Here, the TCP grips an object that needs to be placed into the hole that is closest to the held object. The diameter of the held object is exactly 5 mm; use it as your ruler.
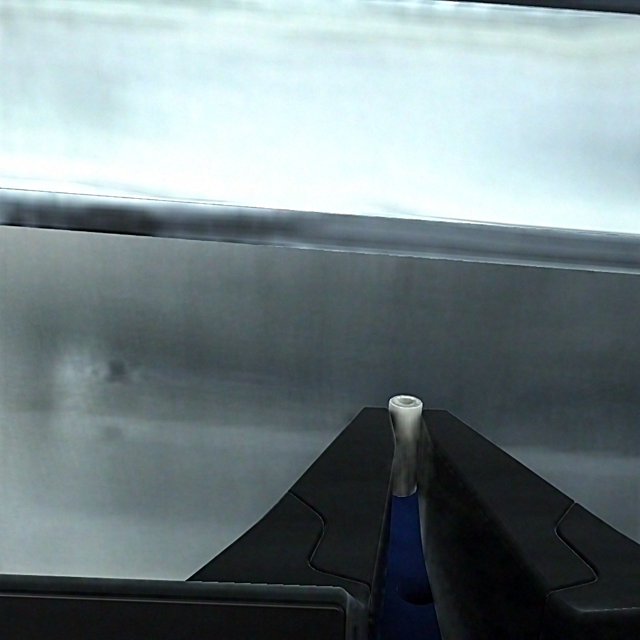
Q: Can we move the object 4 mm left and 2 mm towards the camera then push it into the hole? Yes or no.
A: No. That move goes the wrong way. Shift the object 4 mm right and 2 mm towards the camera. Then guide it straight in.
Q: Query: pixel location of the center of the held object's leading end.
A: (400, 488)
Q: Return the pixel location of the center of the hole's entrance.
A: (417, 590)
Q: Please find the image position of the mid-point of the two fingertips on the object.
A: (396, 440)
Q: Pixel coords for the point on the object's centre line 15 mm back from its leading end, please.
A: (405, 401)
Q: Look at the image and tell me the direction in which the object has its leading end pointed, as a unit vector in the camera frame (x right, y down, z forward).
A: [-0.02, 0.95, 0.31]
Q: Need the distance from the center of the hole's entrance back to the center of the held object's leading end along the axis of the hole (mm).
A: 17 mm
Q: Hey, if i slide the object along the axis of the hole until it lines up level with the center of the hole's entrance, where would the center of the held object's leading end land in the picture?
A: (395, 578)
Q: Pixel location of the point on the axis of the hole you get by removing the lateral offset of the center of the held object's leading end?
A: (424, 499)
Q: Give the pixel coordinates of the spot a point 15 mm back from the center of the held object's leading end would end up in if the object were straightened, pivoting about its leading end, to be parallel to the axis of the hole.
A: (405, 400)
